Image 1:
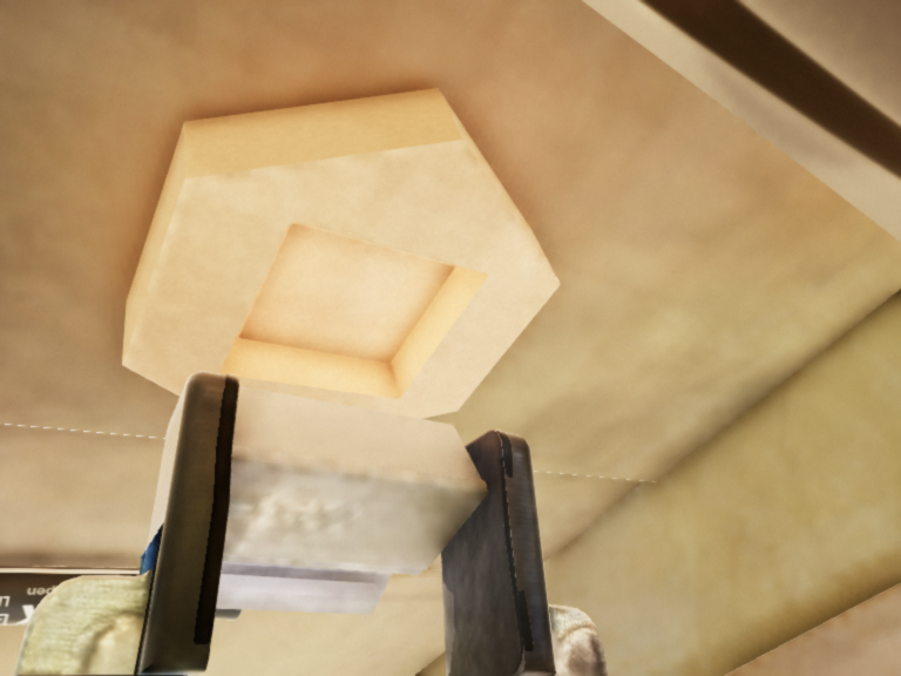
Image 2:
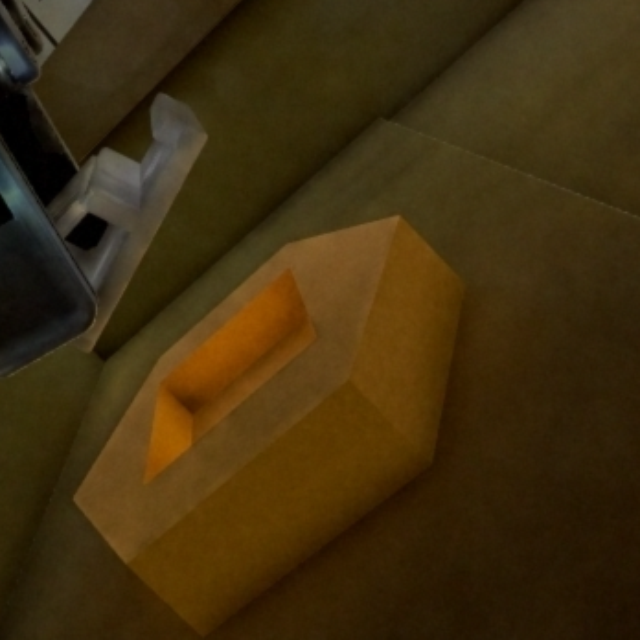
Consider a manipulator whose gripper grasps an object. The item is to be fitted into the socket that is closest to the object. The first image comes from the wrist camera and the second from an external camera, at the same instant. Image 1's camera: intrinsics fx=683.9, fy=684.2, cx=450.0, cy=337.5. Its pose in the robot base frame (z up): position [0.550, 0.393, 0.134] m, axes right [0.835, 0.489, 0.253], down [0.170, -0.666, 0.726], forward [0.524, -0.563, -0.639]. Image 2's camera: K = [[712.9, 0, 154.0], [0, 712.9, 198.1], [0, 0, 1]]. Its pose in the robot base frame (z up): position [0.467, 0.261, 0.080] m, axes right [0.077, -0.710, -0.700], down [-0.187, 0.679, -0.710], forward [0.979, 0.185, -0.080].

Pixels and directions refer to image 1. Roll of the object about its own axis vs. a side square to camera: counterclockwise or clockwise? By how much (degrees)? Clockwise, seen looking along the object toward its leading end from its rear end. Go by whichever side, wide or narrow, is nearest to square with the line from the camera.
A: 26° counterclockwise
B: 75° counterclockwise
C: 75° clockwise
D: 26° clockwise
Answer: D
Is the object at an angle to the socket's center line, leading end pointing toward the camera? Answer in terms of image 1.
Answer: No
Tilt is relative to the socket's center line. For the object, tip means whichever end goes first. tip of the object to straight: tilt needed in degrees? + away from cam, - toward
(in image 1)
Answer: -18°
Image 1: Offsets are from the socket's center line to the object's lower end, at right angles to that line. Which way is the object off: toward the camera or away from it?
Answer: Away from the camera, 6.2 mm.
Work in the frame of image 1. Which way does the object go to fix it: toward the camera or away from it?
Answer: Toward the camera, 6.2 mm.
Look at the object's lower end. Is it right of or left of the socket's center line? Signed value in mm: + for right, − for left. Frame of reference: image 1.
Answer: -14.6
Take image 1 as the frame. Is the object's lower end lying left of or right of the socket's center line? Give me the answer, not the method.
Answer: Left
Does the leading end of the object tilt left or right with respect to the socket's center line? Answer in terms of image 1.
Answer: Left
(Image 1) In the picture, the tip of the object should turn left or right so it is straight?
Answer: right
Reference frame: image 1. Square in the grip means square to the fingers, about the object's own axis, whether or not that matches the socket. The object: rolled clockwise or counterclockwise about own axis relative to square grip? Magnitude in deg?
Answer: Counterclockwise, 1°
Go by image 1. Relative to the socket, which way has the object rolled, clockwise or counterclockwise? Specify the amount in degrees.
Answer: Counterclockwise, 1°
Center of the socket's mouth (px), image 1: (353, 324)
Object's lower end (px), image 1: (308, 497)
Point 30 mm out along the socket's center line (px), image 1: (380, 439)
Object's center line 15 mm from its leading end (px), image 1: (320, 557)
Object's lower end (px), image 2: (146, 216)
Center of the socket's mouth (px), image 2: (225, 363)
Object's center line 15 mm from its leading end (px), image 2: (76, 180)
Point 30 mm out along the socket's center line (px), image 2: (125, 264)
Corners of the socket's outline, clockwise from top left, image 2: (159, 382), (289, 267), (317, 337), (143, 486)
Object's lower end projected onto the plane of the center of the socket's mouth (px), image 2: (272, 343)
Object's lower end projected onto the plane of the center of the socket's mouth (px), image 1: (289, 355)
